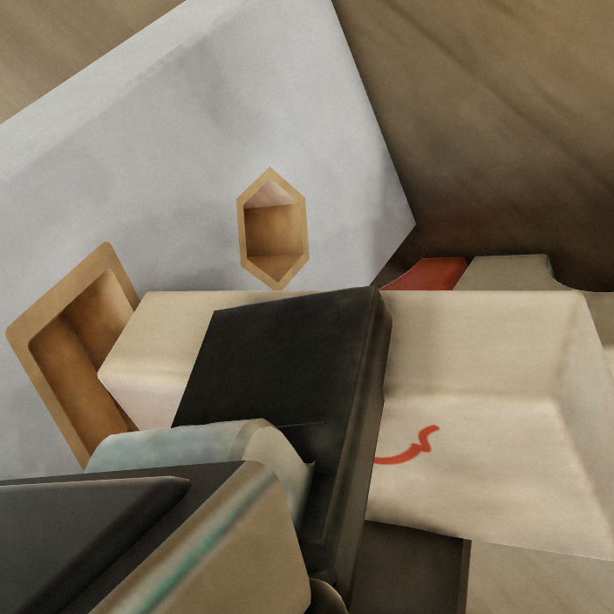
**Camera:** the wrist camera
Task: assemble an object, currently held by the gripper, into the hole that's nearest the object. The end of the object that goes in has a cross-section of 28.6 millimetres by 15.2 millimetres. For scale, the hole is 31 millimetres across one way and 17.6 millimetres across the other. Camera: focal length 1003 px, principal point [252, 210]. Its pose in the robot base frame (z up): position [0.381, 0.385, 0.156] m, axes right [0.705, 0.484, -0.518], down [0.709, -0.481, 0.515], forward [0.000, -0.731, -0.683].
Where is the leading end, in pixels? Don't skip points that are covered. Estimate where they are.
[169, 396]
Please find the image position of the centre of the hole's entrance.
[119, 394]
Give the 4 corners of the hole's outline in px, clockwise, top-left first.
[25, 343], [110, 266], [199, 437], [128, 523]
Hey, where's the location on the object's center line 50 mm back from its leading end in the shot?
[510, 422]
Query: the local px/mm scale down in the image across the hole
7.3
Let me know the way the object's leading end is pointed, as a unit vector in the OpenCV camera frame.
[-0.82, 0.05, 0.57]
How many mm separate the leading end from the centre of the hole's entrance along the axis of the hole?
3.5 mm
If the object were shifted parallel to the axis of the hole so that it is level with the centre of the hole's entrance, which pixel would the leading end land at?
[152, 395]
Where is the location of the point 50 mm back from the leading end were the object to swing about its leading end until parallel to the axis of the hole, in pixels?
[495, 417]
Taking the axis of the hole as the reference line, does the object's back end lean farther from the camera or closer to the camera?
Farther
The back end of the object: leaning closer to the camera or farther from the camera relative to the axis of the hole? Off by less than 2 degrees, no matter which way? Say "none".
Farther
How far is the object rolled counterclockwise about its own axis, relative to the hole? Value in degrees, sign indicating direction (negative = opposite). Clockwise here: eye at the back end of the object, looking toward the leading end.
+12.3
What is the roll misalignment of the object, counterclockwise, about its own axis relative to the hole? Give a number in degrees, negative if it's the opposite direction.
+12.3
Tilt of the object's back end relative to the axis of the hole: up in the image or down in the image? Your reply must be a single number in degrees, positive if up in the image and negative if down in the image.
-0.5
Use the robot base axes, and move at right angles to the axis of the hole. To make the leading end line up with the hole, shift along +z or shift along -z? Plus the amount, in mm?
+z, 4.9 mm
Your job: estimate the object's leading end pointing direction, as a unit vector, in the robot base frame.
[-0.54, -0.84, 0.06]
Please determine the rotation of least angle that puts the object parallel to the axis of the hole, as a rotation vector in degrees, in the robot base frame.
[3, -2, 4]
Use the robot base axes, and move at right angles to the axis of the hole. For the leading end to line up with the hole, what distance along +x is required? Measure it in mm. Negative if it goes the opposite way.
-3.7
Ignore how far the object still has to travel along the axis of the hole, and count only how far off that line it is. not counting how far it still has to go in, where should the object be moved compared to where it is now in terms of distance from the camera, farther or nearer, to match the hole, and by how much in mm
nearer, 6.4 mm
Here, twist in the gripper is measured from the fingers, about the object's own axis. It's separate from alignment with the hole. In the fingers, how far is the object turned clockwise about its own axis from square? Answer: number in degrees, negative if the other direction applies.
-3.2
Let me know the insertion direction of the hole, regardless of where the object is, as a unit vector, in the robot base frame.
[-0.49, -0.87, 0.00]
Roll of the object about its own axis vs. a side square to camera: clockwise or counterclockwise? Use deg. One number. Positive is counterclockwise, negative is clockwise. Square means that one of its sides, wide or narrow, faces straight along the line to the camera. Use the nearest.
-35.3
